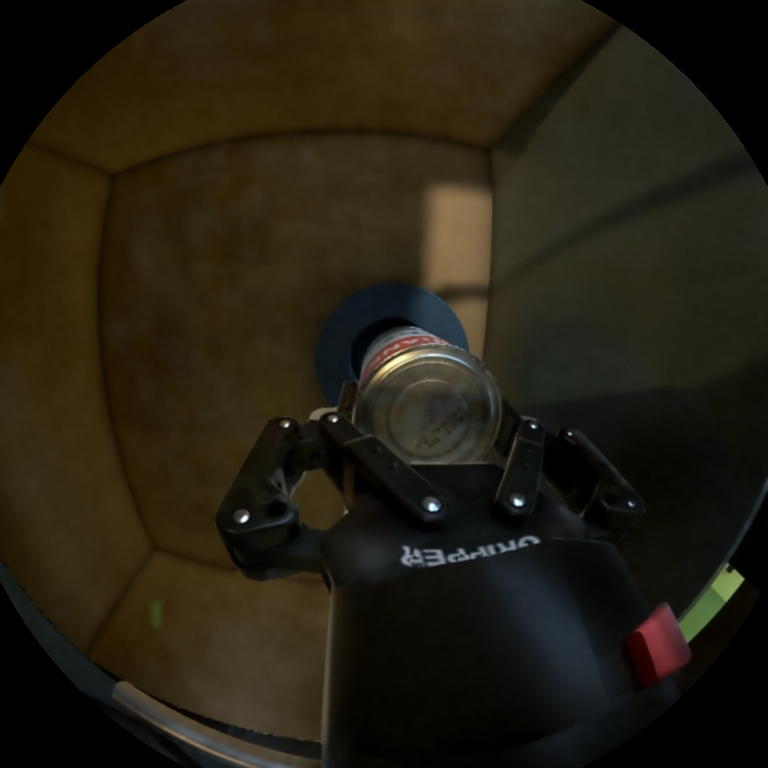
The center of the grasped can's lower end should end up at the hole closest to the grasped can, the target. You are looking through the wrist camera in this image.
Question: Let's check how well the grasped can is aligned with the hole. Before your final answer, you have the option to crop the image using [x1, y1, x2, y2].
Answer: [300, 280, 480, 460]
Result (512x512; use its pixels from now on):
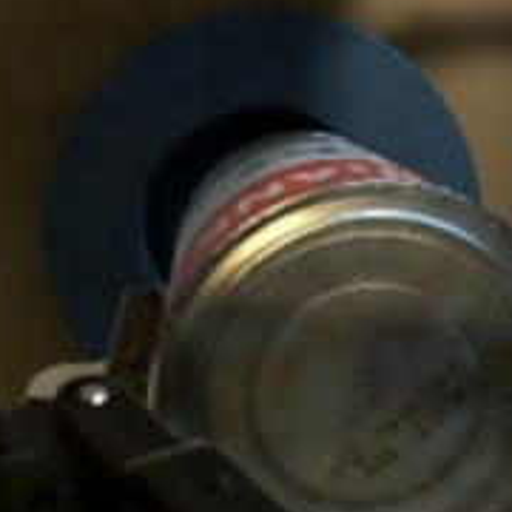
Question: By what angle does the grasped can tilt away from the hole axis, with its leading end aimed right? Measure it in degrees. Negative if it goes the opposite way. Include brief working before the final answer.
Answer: Leading end at (302, 260)
50 mm back along its center line: (325, 305)
If it were straight, that would be at (330, 304)
The difference has a component of 5.5 px left
At about 4.17 px/mm, that's 5.5 / 4.17 = 1.3 mm
Its rear end leans asin(1.3 / 50) = 1° that way, so its leading end points right
Answer: 1
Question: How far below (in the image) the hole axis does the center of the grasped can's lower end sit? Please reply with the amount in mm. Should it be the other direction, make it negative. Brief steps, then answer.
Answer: Leading end at (302, 260), hole at (267, 234)
Gap along the axis ≈ 3.6 mm
Pushed straight in, it lands at (301, 257)
Its miss has a component of 22.9 px down in the image
Scale that way ≈ 3.32 px/mm
Offset = 22.9 / 3.32 = 6.9 mm
Answer: 6.9
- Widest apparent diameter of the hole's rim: 255 px
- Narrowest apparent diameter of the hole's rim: 248 px
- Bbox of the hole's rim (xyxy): [138, 106, 392, 357]
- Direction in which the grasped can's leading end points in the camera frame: [-0.03, -0.26, 0.97]
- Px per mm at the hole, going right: 3.4
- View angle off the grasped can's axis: 14°
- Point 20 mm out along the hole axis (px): (274, 248)
